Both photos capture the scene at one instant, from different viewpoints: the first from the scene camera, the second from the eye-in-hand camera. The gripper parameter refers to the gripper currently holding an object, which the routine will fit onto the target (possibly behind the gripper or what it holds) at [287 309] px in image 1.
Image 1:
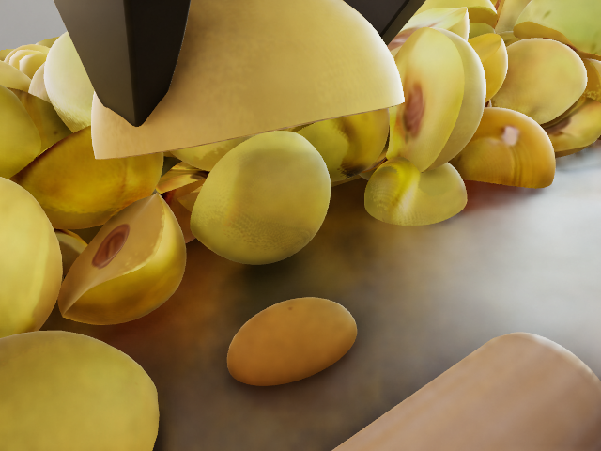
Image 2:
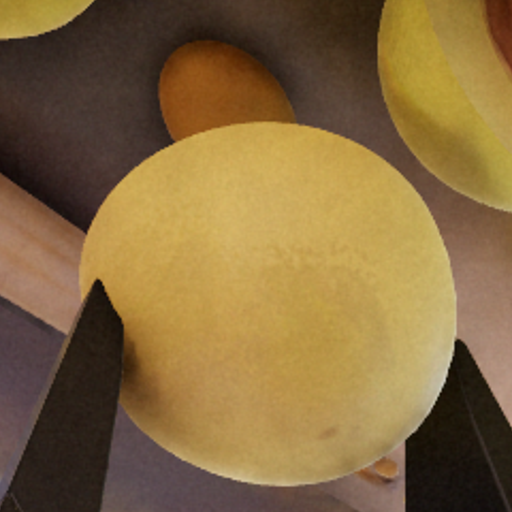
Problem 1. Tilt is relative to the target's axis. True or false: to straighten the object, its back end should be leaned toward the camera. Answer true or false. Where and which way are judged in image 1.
true
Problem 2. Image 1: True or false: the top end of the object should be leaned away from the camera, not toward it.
False
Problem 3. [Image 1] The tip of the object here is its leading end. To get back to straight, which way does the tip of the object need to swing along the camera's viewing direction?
Away from the camera
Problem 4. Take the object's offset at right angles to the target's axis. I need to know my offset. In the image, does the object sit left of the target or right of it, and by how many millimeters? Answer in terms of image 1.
Right of it, 2.3 mm
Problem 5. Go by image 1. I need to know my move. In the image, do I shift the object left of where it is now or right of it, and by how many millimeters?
Left of it, 2.3 mm
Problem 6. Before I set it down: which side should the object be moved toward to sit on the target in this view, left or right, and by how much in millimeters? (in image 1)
Left, 2.3 millimeters
